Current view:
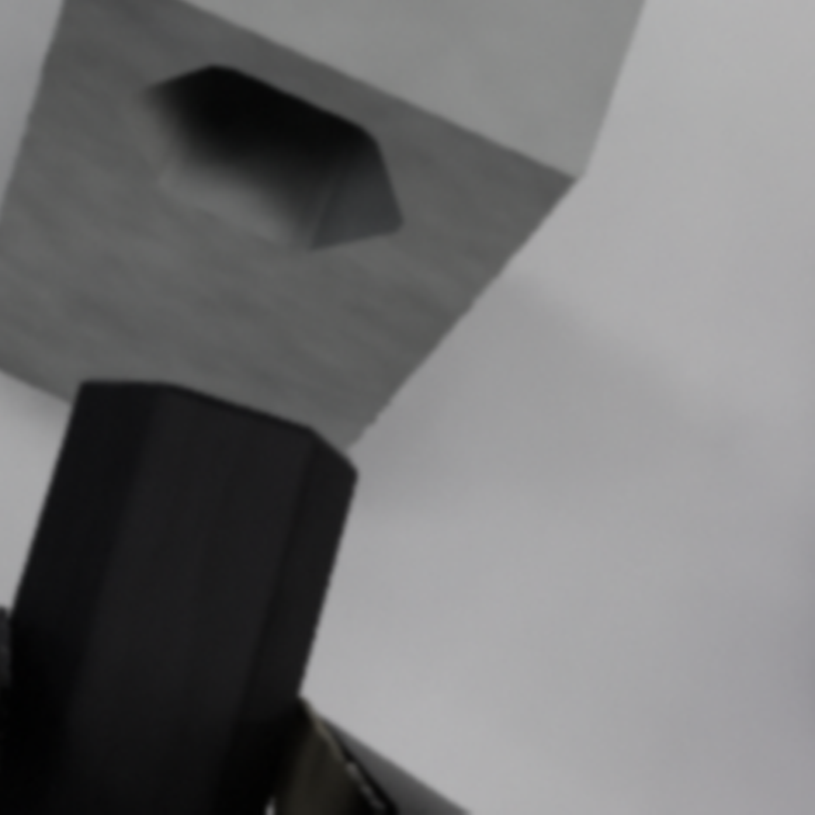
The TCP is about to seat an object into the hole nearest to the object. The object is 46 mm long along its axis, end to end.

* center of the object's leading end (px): (221, 419)
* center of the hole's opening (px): (261, 163)
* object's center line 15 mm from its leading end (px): (166, 612)
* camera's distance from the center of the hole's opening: 16.2 cm
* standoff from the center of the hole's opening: 18.6 mm
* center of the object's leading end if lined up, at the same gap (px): (174, 362)
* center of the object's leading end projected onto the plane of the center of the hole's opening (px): (303, 223)
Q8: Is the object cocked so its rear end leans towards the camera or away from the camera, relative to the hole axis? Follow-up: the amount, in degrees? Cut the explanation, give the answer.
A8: 15° away
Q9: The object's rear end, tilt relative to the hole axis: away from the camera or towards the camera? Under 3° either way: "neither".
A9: away
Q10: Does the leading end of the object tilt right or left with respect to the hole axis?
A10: left
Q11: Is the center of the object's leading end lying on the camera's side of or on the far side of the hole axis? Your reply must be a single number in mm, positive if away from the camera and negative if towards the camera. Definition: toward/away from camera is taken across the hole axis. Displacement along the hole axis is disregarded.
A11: +6.1
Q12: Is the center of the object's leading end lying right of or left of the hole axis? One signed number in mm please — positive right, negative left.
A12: +4.9
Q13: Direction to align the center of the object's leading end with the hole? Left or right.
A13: left
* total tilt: 16°
